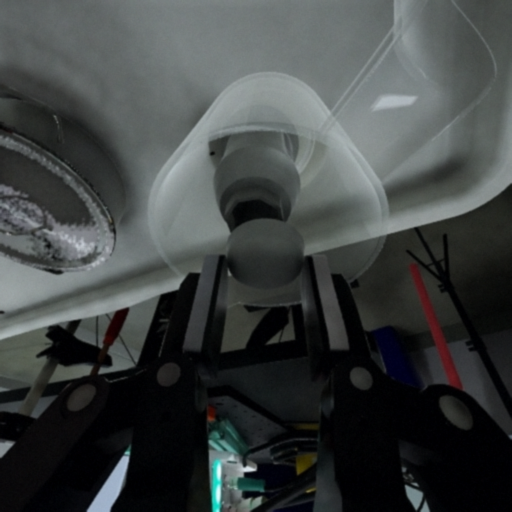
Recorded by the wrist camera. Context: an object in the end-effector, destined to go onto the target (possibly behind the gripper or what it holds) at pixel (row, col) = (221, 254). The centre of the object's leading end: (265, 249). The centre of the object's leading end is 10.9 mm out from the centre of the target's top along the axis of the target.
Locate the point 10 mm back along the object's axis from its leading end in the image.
(264, 269)
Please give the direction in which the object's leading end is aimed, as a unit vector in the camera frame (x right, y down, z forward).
[0.03, -0.71, 0.71]
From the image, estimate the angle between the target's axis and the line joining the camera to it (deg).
39 degrees
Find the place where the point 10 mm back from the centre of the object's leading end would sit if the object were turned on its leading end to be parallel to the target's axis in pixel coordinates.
(264, 269)
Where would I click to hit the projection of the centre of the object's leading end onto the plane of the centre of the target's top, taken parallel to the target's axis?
(265, 231)
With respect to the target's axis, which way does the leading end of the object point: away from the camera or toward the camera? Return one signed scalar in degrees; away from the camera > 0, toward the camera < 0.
1
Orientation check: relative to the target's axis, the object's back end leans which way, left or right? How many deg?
0 degrees
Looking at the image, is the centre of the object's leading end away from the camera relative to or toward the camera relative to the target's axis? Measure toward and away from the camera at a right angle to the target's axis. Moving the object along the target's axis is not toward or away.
Away
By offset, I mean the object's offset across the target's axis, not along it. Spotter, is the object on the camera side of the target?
No
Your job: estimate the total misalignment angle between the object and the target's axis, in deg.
1 degree
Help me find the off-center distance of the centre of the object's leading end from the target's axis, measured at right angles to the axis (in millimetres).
6.9 mm
